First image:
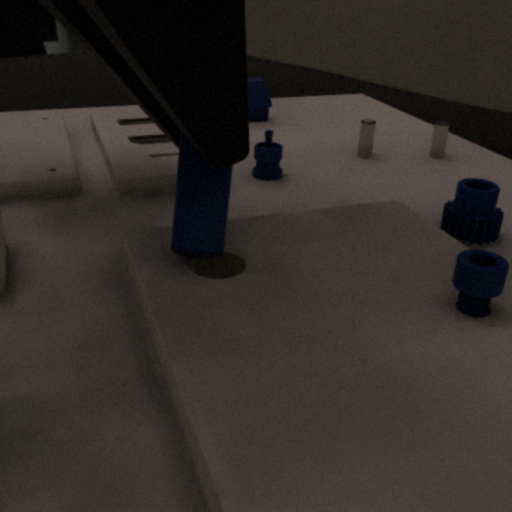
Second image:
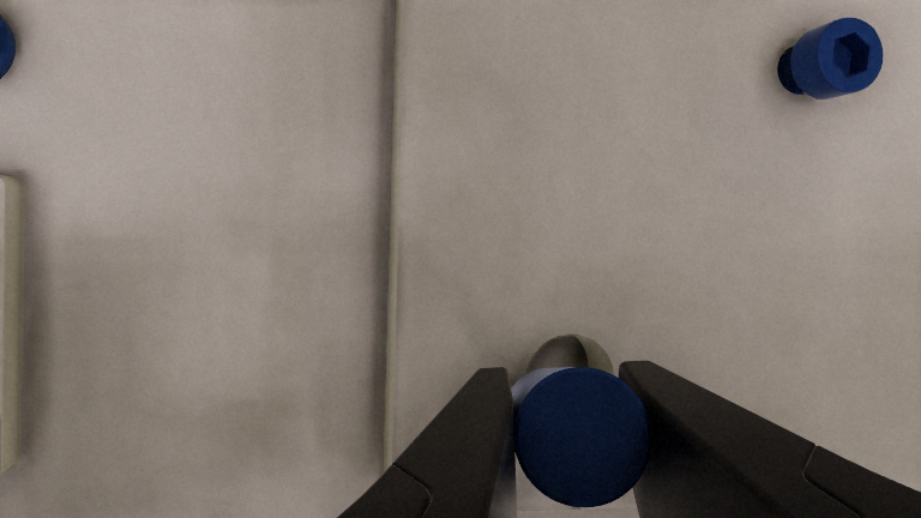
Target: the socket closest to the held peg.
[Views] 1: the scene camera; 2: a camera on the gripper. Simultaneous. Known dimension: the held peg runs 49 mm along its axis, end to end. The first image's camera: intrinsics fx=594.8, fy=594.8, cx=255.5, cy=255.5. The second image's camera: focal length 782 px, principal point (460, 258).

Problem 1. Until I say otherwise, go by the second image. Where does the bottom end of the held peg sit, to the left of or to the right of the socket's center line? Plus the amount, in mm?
left, 4.7 mm
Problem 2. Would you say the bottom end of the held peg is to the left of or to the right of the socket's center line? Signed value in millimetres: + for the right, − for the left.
-4.7
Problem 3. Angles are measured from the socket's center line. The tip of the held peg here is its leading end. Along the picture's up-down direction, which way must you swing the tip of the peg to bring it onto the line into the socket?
Upward
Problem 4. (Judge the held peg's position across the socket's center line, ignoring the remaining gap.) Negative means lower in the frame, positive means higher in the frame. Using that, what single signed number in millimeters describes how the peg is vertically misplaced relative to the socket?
-5.1 mm
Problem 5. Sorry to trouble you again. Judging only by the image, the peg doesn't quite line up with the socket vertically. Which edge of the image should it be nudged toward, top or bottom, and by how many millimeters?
Top, 5.1 mm
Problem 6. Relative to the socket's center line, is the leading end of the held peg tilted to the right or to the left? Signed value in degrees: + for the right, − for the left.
+13
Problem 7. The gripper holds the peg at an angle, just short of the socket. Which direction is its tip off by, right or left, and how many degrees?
Right, 13 degrees
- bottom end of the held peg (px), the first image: (197, 253)
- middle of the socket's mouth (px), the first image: (218, 264)
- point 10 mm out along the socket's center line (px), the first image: (218, 234)
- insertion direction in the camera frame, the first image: [-0.03, 0.89, 0.46]
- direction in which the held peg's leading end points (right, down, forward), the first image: [-0.11, 0.97, 0.20]
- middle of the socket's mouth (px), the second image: (570, 381)
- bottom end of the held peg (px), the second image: (549, 413)
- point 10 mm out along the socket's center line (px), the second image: (589, 392)
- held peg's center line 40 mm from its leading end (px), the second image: (574, 430)
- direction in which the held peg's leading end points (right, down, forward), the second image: [0.03, 0.14, 0.99]
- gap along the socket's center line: 2.4 mm
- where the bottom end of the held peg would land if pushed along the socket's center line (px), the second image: (545, 410)
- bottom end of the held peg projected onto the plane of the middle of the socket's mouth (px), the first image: (197, 260)
